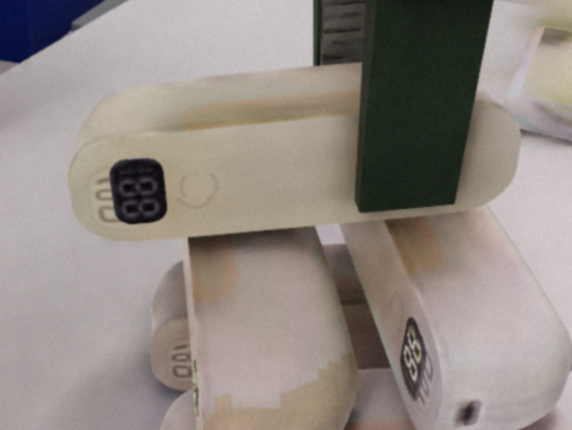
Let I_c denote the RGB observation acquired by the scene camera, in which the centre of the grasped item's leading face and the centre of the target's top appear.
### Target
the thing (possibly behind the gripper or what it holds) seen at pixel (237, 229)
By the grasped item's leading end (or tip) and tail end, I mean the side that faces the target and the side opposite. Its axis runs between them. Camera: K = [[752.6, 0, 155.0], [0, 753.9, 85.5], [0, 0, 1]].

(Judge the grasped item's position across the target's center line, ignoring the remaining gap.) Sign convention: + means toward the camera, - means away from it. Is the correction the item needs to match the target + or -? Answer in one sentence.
The correction is +.
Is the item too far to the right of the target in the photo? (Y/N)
Y
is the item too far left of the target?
no
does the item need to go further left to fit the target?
yes
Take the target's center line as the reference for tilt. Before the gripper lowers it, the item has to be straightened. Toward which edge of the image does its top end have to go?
Right
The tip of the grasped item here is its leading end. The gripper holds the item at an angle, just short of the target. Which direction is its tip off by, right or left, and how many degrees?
Right, 3 degrees
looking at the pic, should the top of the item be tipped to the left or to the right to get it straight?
right
